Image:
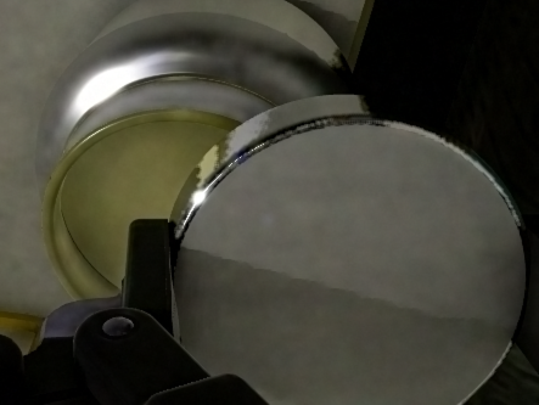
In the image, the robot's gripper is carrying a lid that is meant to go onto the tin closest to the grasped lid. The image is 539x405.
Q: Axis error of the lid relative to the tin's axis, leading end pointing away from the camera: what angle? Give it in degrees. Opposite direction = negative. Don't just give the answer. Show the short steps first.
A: Leading end at [333, 258]
10 mm back along its center line: [344, 282]
If it were straight, that would be at [334, 291]
The difference has a component of 8.9 px toward the camera
At about 4.58 px/mm, that's 8.9 / 4.58 = 1.9 mm
Its rear end leans asin(1.9 / 10) = 11° that way, so its leading end points away from the camera
=> 11
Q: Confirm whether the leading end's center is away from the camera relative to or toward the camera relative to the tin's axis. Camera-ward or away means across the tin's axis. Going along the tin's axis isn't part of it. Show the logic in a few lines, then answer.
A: Leading end at [333, 258], tin at [183, 243]
Gap along the axis ≈ 9.5 mm
Pushed straight on, it lands at [333, 229]
Its miss has a component of 34.5 px toward the camera
Scale that way ≈ 4.12 px/mm
Offset = 34.5 / 4.12 = 8.4 mm
=> Toward
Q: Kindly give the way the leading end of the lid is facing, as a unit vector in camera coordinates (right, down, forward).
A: [0.02, -0.27, 0.96]
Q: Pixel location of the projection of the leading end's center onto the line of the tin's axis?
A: [176, 271]
